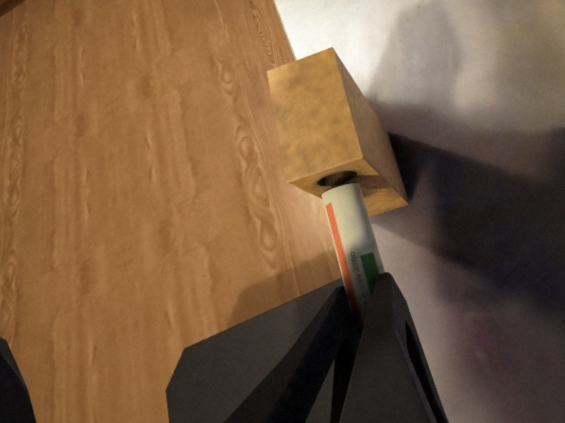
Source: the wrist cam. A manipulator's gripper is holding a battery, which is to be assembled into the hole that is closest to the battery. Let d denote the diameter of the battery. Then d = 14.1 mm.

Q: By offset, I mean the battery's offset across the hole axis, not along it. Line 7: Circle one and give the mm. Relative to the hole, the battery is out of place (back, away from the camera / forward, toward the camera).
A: Back, away from the camera, 3.7 mm

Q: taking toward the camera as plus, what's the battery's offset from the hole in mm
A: -3.7 mm

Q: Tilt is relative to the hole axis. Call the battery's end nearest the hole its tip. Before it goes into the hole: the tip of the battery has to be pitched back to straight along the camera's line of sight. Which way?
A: Away from the lens

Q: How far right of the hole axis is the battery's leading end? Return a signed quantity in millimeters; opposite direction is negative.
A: 0.2

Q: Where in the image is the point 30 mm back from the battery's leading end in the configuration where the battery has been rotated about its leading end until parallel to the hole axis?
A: (361, 276)

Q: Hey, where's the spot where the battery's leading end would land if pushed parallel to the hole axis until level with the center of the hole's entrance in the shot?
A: (338, 181)

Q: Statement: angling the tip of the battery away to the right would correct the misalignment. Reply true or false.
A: true

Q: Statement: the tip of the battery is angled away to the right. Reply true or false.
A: false

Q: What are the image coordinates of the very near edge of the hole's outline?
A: (335, 173)

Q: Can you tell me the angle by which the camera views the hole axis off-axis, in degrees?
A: 75°

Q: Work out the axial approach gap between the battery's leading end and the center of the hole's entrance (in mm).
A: 2.5 mm

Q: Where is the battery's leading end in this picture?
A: (340, 187)

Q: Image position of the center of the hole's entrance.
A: (337, 178)

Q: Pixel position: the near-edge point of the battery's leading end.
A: (339, 183)

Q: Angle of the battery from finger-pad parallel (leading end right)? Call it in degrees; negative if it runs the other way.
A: 0

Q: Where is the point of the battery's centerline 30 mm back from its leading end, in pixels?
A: (364, 276)

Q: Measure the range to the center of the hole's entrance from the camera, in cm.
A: 15.5 cm
